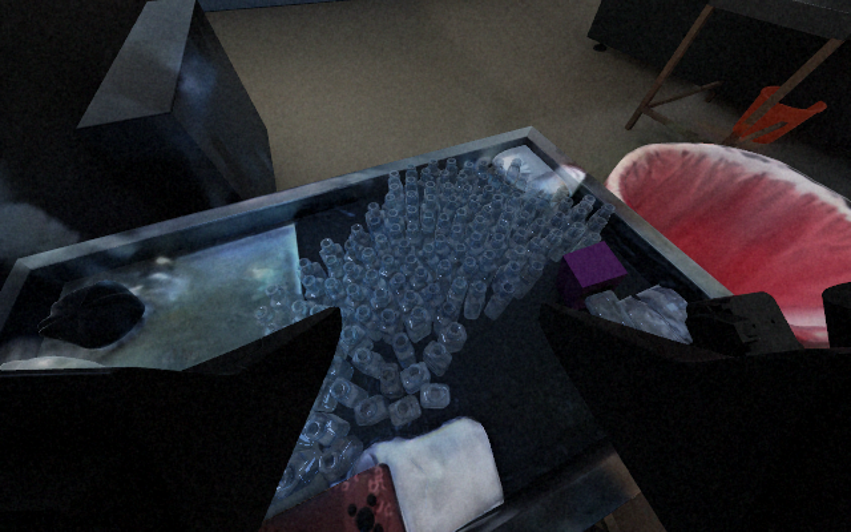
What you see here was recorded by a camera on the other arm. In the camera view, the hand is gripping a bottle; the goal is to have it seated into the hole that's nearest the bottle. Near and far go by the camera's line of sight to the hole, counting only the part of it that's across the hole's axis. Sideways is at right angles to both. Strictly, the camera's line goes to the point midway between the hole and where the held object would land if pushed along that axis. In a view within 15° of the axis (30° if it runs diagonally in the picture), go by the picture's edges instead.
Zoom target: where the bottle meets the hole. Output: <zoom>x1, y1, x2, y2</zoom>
<zoom>540, 210, 680, 350</zoom>
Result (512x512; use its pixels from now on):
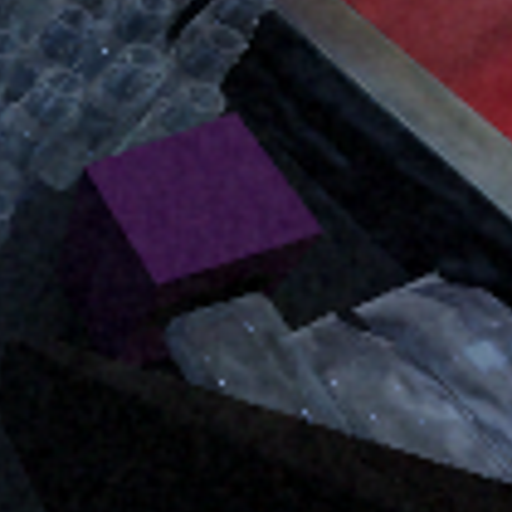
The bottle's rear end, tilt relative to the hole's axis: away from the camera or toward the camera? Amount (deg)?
Toward, 0.7°
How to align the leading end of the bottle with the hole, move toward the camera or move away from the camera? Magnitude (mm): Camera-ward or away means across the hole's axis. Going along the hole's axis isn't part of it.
Can't tell exactly from this view: probably between 20 mm toward and 10 mm away. A closer look or another angle would help.
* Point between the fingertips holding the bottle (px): (301,502)
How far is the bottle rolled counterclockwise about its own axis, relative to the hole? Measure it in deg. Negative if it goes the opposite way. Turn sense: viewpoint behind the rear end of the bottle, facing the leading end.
+0.7
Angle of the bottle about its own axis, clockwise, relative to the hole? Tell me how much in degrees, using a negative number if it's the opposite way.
-0.7
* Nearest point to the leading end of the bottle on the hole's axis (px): (215,309)
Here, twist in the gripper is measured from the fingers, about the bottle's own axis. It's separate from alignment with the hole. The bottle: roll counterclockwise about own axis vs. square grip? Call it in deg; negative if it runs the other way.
+25.0
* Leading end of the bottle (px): (210,313)
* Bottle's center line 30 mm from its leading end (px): (257,387)
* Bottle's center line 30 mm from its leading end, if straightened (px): (257,387)
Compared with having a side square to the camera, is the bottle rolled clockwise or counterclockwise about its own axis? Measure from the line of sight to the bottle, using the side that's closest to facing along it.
Clockwise
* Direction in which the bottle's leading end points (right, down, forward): [-0.20, -0.83, 0.53]
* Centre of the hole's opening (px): (209,300)
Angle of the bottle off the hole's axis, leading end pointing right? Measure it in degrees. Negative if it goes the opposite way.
+0.3
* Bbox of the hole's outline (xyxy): [157, 276, 265, 323]
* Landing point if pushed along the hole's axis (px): (204,304)
